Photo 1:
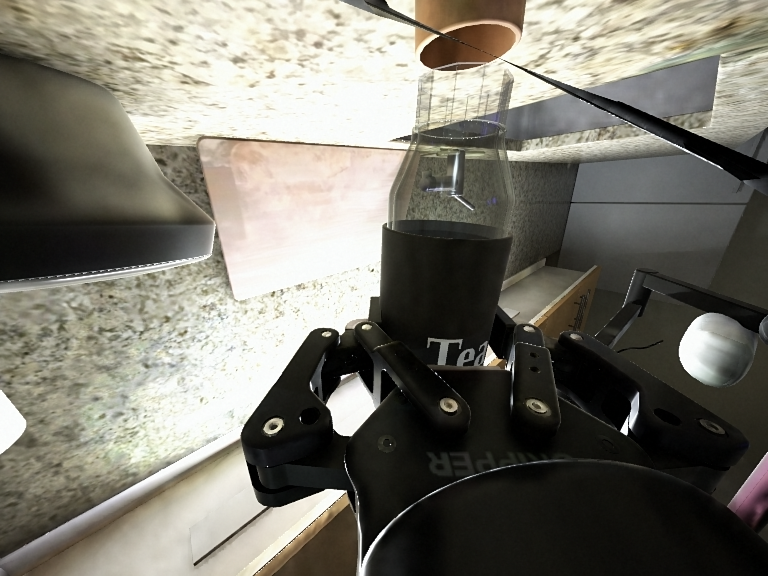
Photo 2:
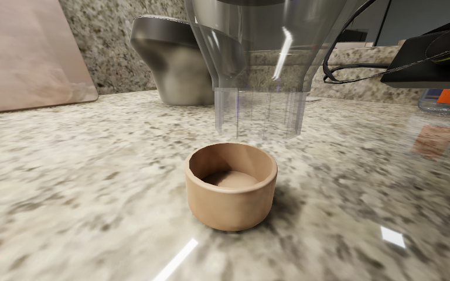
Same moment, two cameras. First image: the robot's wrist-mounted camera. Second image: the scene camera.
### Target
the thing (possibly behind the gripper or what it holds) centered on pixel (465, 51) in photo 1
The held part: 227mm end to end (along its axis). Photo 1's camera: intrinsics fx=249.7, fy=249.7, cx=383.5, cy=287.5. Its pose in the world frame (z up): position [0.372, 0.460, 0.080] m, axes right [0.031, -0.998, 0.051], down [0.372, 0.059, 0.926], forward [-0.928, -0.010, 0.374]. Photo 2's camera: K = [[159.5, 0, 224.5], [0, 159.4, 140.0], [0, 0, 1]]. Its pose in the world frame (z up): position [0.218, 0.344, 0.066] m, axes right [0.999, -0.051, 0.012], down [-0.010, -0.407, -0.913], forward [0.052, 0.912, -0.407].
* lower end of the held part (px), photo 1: (463, 83)
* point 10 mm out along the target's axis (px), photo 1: (463, 77)
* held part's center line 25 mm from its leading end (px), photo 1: (455, 147)
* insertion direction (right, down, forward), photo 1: [-0.05, -0.93, -0.37]
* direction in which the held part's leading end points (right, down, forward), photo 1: [0.04, -0.93, -0.38]
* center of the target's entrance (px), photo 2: (230, 160)
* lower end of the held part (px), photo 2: (255, 128)
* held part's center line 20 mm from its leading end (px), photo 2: (258, 86)
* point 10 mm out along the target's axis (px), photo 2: (231, 142)
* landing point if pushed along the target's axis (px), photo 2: (253, 156)
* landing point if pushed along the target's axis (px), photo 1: (466, 36)

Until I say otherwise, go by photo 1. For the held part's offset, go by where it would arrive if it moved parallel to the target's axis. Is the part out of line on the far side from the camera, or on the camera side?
On the camera side, 13 mm.

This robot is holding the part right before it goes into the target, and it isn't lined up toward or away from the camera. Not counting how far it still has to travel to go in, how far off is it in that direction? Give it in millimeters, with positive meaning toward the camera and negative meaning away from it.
+13 mm

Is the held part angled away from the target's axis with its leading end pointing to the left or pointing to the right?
right

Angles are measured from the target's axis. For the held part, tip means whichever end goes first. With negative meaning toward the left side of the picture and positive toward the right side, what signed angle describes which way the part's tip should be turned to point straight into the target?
-5°

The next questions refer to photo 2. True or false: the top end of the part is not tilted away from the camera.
False

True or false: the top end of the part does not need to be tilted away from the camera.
True

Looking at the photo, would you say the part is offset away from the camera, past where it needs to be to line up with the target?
Yes

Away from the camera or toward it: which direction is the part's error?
Away from the camera.
